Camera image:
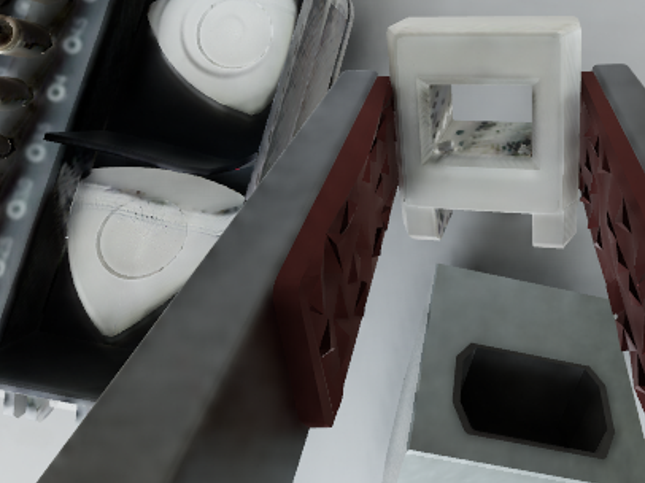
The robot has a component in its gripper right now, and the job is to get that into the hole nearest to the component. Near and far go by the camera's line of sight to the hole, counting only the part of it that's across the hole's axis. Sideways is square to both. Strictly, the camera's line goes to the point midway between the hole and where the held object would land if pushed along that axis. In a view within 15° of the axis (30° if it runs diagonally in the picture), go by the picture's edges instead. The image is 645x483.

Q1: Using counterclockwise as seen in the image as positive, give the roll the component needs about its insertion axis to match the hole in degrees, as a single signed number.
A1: 8
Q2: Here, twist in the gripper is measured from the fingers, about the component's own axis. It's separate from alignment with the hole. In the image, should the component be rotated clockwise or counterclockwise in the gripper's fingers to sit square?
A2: counterclockwise
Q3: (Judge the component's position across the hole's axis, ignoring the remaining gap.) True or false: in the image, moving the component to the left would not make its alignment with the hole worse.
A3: False
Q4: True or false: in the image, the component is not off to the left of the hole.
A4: False
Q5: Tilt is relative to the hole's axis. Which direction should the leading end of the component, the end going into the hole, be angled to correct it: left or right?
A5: left
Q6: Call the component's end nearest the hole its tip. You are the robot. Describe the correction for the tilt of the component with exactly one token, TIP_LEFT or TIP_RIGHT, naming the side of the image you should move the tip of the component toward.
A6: TIP_LEFT
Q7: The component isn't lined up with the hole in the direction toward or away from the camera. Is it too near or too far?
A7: Too near
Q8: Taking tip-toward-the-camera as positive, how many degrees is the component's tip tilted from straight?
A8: 3 degrees
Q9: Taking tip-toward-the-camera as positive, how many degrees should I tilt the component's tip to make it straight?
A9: -3 degrees
